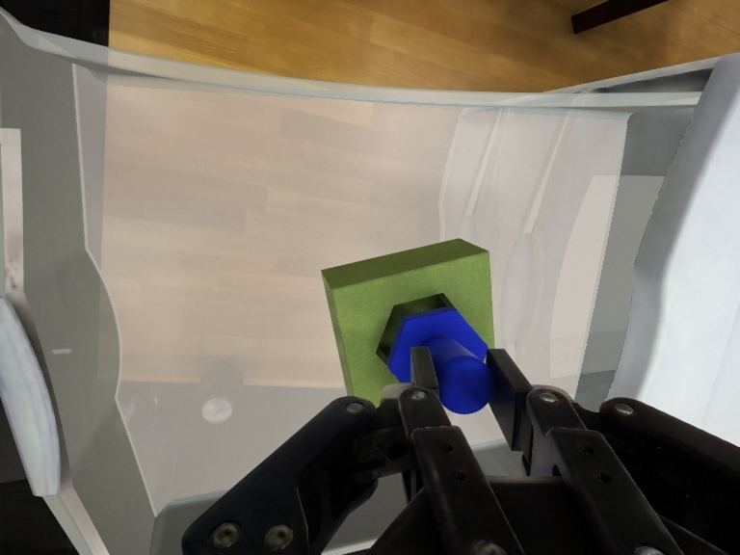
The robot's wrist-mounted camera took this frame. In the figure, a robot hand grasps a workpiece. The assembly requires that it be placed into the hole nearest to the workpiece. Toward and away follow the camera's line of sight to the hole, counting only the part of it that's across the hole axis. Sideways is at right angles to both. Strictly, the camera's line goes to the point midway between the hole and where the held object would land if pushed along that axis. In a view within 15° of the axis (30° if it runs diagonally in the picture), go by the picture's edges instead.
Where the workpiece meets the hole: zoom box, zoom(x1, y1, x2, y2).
zoom(310, 240, 540, 470)
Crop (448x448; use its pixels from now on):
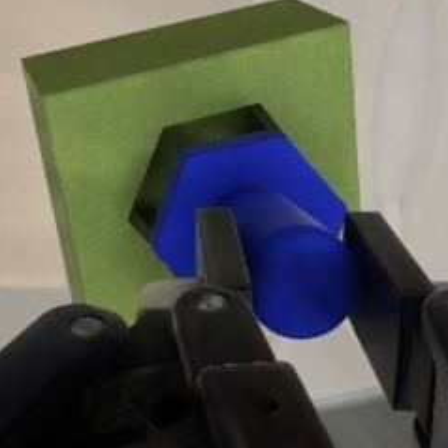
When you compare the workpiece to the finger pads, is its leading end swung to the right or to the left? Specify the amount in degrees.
left, 6°
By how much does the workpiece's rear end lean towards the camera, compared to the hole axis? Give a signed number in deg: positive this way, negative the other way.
19
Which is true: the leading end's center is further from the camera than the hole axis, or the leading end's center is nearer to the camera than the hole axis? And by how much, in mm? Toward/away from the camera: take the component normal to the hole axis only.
further, 4 mm
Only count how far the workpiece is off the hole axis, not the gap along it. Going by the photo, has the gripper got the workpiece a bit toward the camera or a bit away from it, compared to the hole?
A bit away from the camera, 4 mm.
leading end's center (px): [240, 218]
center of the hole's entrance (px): [221, 194]
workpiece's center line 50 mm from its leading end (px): [296, 276]
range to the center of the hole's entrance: 21.6 cm
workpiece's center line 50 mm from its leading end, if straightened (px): [339, 331]
